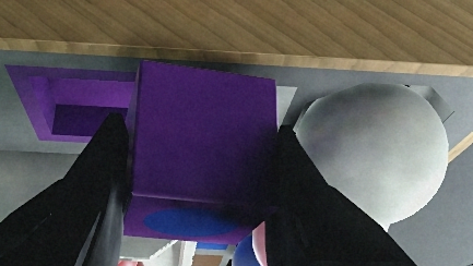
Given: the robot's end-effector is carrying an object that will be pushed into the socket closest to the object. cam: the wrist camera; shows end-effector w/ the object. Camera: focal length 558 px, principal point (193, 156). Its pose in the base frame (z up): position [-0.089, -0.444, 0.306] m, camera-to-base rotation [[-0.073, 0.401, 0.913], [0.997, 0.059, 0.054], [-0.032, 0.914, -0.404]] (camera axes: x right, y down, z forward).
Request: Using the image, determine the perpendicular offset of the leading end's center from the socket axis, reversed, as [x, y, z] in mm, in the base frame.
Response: [19.4, -18.2, 0.0]

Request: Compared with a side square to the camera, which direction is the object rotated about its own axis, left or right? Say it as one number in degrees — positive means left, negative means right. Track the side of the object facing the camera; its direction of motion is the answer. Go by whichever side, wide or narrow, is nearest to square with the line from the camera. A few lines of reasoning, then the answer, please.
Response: Across its leading end, its midline runs from (131, 92) to (255, 109)
Square to the camera, that would run from (131, 99) to (258, 103)
So it's rolled about 12° right
So: -12

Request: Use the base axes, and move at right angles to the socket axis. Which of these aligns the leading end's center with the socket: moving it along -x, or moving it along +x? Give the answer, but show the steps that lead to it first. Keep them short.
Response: Move right ≈ -17.3 mm, along [0.04, 1.00, 0.00]
Move farther from the camera ≈ 20.2 mm, along [1.00, -0.04, 0.00]
x: -17.3 × 0.04 + 20.2 × 1.0 = 19.5 mm
So: +x

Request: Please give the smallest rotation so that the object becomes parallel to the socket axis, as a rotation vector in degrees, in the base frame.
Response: [0, 0, 0]

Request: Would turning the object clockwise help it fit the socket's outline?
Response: No.

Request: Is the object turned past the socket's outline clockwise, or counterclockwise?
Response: clockwise

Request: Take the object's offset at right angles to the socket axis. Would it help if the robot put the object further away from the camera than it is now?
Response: Yes

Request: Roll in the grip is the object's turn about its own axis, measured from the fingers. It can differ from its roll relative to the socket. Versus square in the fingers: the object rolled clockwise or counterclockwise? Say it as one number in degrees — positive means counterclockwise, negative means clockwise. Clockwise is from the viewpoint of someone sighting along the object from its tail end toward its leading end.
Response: -10

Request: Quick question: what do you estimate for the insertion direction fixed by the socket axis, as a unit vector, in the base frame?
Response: [0.00, 0.00, -1.00]
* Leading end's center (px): (194, 101)
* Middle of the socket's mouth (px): (101, 111)
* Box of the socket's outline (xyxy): [28, 75, 164, 140]
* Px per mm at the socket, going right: 4.9
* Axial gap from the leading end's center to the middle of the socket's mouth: 7.2 mm
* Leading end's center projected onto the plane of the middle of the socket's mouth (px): (196, 66)
